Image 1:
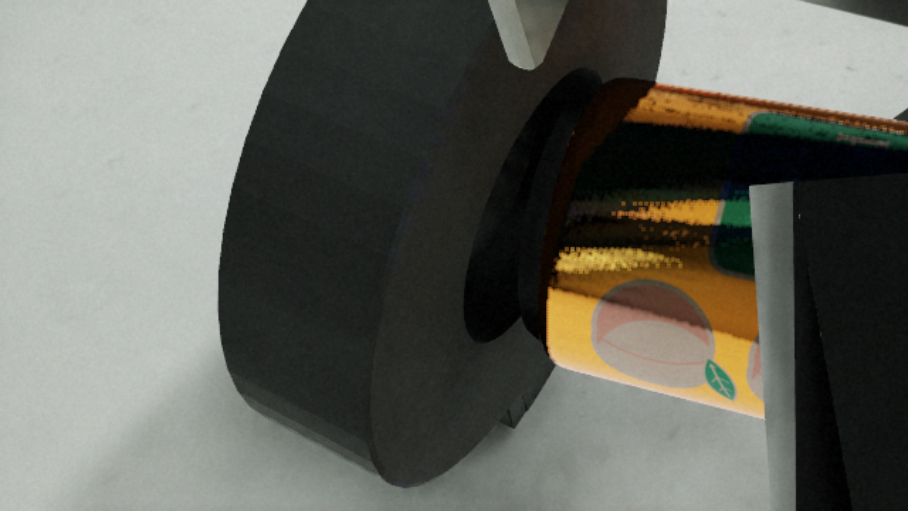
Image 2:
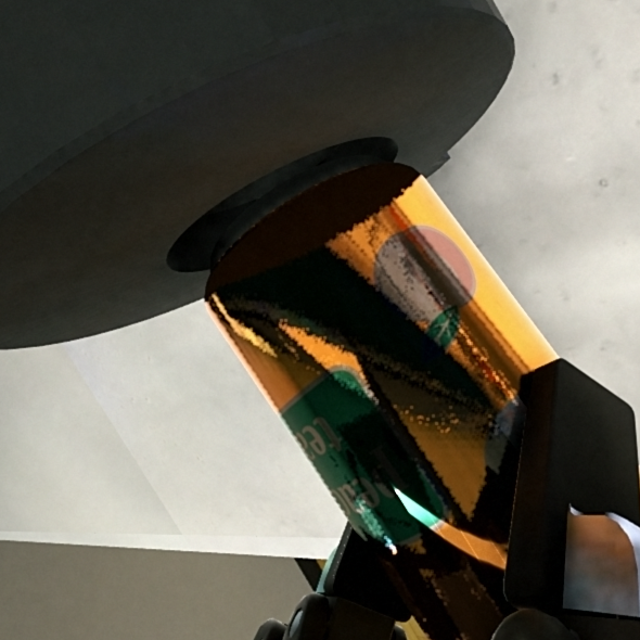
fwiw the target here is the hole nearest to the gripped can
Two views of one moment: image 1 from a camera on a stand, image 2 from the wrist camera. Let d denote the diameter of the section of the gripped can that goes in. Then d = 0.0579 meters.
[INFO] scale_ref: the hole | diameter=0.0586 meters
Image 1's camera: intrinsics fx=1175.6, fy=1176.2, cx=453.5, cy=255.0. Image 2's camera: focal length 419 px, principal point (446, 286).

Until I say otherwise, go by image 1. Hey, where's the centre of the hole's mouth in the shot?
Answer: (538, 207)
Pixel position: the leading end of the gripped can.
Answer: (559, 216)
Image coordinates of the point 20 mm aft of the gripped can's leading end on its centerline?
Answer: (658, 236)
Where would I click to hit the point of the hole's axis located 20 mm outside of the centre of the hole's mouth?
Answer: (629, 245)
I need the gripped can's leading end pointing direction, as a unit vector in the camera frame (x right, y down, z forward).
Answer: [-0.91, -0.21, 0.35]
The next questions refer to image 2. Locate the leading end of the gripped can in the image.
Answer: (308, 222)
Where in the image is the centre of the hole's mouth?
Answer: (294, 208)
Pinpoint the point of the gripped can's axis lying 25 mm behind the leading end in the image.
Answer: (367, 305)
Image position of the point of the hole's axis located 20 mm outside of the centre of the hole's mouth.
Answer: (339, 279)
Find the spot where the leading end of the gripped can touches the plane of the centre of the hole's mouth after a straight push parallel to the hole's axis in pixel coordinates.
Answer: (298, 206)
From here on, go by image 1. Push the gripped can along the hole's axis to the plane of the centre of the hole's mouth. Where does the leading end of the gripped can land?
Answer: (540, 207)
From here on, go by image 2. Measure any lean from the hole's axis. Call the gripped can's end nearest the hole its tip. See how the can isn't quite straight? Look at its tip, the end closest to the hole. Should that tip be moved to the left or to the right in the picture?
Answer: Right
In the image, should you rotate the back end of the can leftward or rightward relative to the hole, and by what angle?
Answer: Leftward, 3°
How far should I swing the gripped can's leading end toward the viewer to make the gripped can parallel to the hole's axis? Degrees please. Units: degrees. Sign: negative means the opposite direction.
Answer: 10
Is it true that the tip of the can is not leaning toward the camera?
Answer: Yes
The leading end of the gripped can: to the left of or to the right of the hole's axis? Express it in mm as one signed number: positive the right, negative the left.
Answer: 1.1
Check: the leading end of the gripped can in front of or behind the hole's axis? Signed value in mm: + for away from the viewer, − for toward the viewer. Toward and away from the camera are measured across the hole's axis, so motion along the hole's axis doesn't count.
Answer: 0.1
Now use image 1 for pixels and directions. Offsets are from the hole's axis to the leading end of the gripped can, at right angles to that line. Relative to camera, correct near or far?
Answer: Near
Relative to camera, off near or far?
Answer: Far
